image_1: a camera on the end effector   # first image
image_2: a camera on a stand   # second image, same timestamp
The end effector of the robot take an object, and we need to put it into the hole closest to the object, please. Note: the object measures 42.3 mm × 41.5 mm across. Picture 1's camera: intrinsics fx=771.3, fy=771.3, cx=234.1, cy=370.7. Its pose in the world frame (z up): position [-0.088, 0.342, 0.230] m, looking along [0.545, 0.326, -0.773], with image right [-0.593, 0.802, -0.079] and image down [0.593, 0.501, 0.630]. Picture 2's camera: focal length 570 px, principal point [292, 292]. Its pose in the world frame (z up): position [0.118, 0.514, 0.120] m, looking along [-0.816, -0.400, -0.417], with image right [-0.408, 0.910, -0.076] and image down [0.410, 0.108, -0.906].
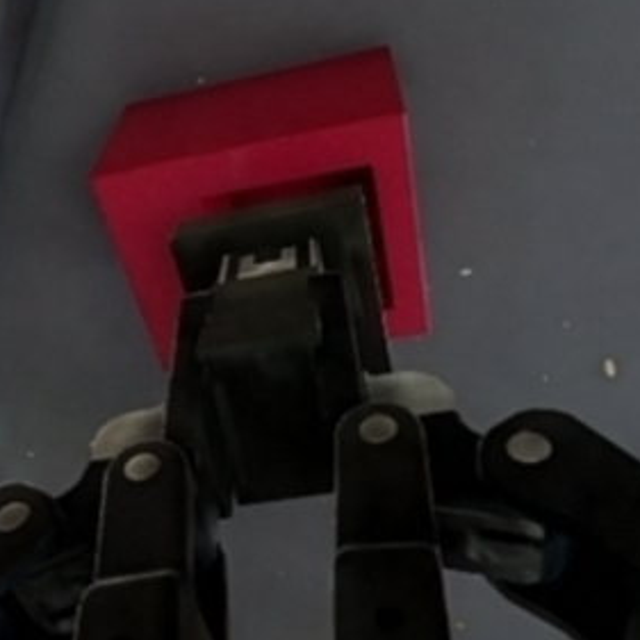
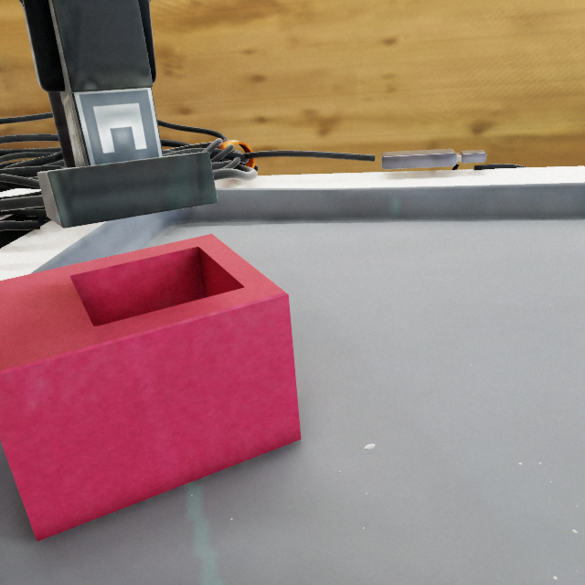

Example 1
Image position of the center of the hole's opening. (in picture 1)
[301, 255]
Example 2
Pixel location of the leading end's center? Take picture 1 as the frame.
[286, 286]
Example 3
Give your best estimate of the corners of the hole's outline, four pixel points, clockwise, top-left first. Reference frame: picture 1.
[200, 197], [373, 163], [394, 308], [240, 332]
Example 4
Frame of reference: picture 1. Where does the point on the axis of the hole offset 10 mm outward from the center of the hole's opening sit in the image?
[300, 276]
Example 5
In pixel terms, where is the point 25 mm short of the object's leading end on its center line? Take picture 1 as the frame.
[283, 332]
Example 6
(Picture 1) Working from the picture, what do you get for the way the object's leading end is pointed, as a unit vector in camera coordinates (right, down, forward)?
[0.08, -0.49, 0.87]
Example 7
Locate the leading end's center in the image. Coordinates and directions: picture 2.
[128, 211]
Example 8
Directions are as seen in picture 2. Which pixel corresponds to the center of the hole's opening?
[152, 281]
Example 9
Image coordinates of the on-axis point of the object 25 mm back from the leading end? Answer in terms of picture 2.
[110, 122]
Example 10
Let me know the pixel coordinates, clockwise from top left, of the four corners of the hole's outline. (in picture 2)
[70, 275], [199, 246], [245, 287], [90, 328]
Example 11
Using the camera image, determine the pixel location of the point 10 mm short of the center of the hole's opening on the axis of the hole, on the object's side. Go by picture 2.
[146, 250]
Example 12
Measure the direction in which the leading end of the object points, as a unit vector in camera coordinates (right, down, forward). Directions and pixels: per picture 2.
[0.12, 0.96, 0.26]
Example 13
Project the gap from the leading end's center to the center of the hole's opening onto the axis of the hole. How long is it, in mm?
21.2 mm
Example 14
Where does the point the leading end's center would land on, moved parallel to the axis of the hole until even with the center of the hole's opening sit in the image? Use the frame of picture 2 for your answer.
[141, 277]
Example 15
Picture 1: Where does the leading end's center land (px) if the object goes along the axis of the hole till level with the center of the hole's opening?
[288, 241]
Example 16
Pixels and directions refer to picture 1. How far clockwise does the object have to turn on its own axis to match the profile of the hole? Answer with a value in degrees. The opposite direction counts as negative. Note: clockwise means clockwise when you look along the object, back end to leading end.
0
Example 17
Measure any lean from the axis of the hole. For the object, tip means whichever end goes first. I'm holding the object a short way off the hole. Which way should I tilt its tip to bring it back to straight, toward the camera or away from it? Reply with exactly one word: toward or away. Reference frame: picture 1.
toward
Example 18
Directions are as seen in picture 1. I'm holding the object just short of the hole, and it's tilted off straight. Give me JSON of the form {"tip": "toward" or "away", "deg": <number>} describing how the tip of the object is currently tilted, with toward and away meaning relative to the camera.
{"tip": "away", "deg": 10}
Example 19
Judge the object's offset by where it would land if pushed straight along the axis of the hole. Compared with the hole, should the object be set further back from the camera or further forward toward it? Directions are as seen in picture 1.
Further back
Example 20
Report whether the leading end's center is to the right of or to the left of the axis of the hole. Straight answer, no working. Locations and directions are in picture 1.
left
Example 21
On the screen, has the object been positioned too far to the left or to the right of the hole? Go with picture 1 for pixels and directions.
It has been positioned too far to the left.
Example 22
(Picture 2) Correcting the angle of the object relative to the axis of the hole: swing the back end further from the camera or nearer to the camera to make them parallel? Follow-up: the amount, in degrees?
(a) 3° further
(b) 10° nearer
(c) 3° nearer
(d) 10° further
b
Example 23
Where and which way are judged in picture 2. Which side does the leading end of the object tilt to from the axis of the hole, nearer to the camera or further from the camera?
nearer
